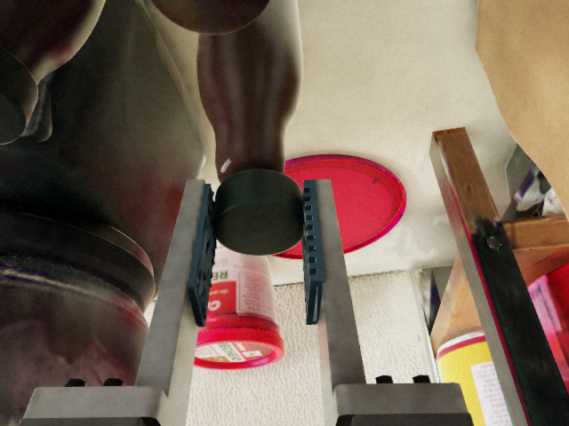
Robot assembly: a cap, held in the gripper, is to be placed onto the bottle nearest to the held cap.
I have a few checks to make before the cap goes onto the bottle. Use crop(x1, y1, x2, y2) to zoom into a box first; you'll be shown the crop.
crop(210, 110, 340, 240)
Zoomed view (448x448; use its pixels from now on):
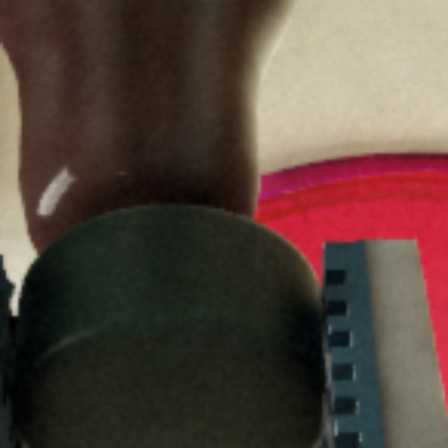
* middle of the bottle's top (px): (140, 245)
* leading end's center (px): (171, 306)
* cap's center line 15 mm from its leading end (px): (172, 423)
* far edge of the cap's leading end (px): (170, 396)
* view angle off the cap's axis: 50.1°
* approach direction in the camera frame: [-0.04, -0.83, 0.55]
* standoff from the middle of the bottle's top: 10.6 mm
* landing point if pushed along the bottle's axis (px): (170, 226)
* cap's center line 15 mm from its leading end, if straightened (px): (173, 430)
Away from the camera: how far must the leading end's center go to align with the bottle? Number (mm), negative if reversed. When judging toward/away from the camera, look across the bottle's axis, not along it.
+3.5
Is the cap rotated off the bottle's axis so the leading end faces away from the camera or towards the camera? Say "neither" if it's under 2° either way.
away
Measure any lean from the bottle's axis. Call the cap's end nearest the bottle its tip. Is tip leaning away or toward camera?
away
